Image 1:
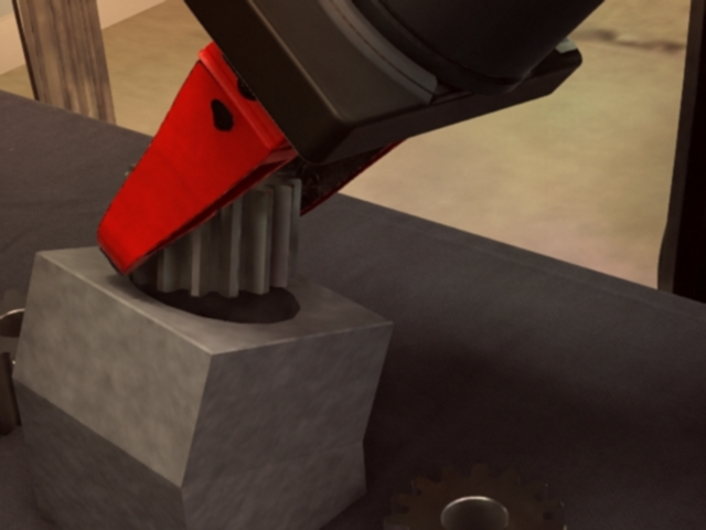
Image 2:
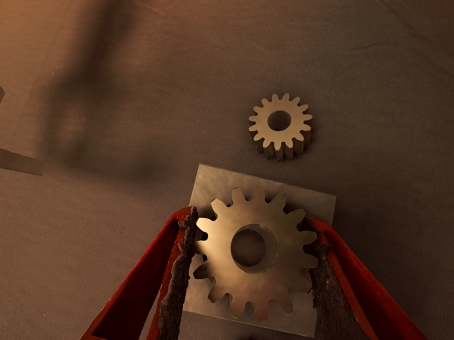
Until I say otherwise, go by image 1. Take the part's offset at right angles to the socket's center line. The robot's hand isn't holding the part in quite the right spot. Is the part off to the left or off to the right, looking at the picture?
It's off to the left.

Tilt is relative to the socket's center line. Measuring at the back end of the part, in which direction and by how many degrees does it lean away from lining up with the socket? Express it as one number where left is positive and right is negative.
+10.3°

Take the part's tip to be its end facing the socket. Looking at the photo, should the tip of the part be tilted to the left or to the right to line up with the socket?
To the left.
